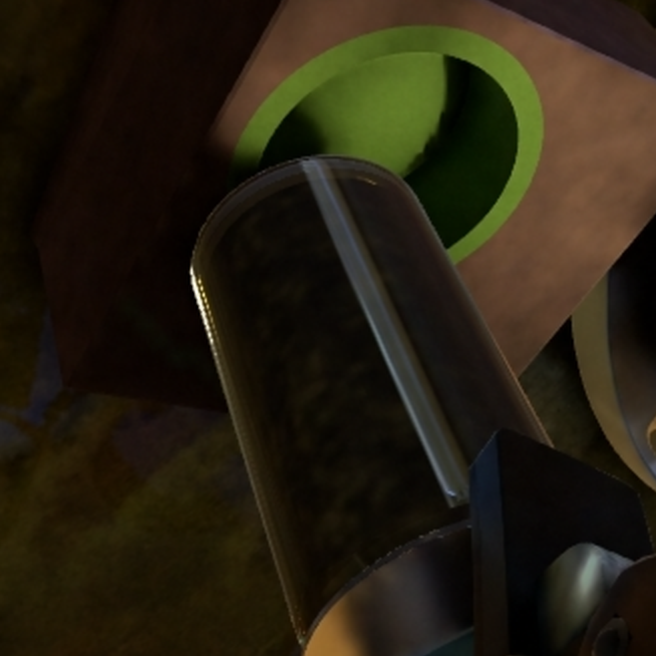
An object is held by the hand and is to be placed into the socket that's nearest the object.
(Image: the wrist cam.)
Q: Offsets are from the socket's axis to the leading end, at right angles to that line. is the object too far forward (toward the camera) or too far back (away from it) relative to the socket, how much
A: too far back, 6.4 mm
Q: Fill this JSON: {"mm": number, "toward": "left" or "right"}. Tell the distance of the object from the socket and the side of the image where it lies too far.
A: {"mm": 19.1, "toward": "left"}
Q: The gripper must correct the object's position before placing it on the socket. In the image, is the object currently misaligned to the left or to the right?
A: To the left
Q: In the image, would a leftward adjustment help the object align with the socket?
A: No
